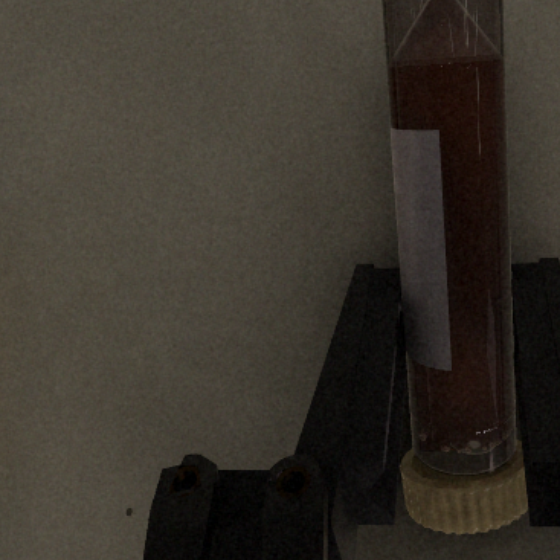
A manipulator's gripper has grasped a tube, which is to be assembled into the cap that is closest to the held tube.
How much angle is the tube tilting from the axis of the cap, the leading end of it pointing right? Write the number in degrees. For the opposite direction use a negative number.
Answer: -4.0
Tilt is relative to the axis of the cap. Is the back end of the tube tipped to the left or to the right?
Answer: right
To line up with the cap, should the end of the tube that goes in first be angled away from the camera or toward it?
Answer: toward
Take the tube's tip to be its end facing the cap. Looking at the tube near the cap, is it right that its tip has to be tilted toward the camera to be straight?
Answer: Yes
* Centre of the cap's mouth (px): (464, 457)
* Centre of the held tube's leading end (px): (464, 442)
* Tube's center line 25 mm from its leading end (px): (459, 356)
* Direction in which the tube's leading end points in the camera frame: [0.07, 0.97, 0.23]
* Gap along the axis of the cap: 3.8 mm
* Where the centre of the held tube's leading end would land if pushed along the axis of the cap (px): (465, 456)
